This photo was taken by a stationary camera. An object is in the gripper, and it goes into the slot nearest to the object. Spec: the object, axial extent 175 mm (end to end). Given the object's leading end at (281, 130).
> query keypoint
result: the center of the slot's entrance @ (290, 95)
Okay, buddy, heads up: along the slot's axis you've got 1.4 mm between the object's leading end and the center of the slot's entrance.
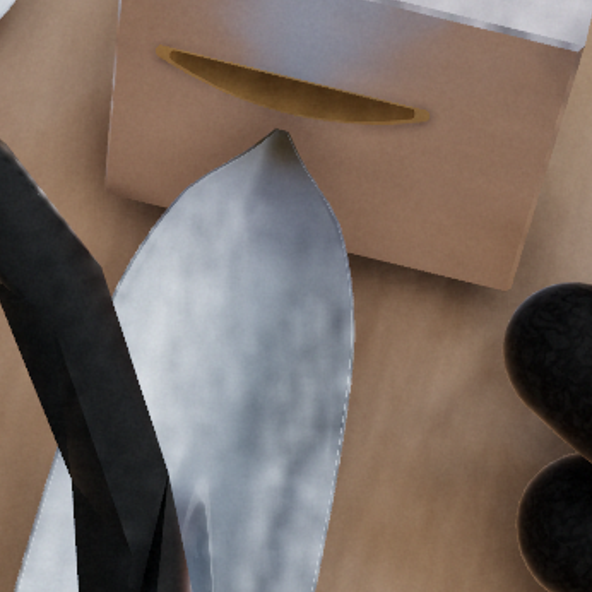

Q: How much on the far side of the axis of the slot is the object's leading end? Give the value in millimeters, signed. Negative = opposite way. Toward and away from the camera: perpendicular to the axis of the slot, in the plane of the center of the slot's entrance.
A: 6
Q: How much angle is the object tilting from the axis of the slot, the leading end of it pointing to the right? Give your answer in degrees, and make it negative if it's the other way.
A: -0.4
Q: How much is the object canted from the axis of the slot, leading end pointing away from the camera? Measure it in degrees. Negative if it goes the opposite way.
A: 5.5
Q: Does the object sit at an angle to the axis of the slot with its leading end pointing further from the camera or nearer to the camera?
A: Further
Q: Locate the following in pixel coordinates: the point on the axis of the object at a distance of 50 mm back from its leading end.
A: (184, 514)
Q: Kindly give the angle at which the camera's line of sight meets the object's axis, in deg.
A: 59.0 degrees
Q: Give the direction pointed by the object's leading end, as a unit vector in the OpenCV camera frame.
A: [0.20, -0.84, 0.50]
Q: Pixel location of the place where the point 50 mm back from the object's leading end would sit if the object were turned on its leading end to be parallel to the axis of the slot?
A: (176, 530)
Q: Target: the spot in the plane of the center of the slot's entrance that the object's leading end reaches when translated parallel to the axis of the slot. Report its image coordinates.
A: (284, 119)
